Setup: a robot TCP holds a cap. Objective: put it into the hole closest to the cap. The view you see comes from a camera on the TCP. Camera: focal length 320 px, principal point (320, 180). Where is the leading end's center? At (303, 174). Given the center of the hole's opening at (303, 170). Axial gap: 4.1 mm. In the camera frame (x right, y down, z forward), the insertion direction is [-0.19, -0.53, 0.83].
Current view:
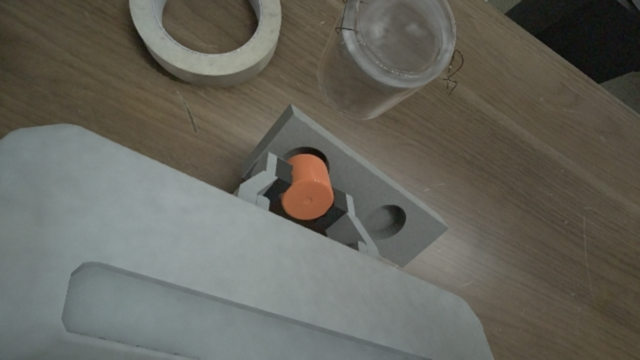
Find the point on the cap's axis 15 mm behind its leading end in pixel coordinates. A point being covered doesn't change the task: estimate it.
(306, 190)
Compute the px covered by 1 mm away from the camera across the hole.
1.5
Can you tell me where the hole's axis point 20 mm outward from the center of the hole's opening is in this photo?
(308, 190)
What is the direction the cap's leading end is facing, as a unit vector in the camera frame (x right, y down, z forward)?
[-0.13, -0.57, 0.81]
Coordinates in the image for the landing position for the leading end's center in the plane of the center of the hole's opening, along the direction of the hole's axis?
(302, 170)
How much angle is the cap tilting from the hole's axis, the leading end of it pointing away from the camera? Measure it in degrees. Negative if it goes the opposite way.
-2
